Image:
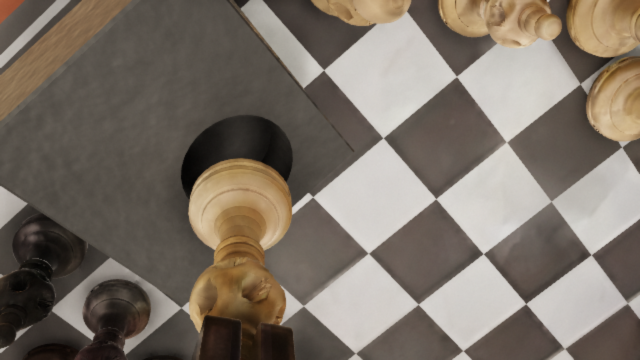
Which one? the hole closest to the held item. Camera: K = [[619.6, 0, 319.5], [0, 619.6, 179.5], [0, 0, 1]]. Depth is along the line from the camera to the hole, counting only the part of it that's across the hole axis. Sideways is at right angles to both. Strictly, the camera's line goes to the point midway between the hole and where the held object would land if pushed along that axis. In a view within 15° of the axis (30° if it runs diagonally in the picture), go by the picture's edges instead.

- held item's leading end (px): (241,200)
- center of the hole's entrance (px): (238,168)
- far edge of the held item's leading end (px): (262,237)
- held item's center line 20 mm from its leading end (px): (239,242)
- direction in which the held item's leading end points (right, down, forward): [-0.09, -0.50, 0.86]
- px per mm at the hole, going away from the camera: 2.8
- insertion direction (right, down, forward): [-0.41, -0.48, 0.77]
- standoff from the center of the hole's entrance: 0.009 m
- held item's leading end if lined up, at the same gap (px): (248,183)
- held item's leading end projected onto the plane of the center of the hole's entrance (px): (231,185)

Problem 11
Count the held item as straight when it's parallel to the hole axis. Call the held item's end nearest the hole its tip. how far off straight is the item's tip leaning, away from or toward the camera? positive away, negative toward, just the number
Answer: +9°

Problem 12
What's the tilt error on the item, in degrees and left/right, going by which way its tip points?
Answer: 17° right

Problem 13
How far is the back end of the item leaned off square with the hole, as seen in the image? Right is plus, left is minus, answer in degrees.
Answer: -17°

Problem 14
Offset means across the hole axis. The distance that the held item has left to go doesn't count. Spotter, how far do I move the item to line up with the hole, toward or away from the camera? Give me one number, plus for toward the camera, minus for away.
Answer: +4 mm

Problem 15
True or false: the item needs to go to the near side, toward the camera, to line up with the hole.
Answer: True
